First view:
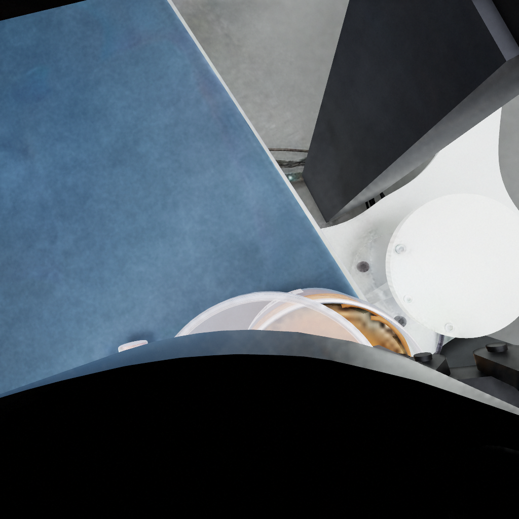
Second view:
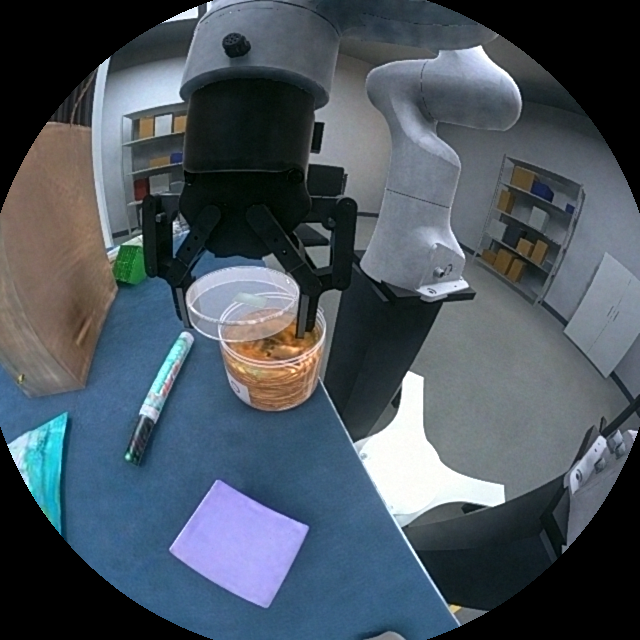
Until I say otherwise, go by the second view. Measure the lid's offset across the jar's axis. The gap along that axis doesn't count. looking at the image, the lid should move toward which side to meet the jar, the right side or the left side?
the right side

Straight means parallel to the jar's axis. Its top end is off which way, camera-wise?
Away from the camera.

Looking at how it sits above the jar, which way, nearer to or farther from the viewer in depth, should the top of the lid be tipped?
Toward the viewer

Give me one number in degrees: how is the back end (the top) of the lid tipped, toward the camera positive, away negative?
-2°

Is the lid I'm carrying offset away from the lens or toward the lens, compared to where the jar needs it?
It's offset away from the lens.

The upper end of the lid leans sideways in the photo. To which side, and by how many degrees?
Right, 2°

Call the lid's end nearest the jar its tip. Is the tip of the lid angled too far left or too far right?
Too far left
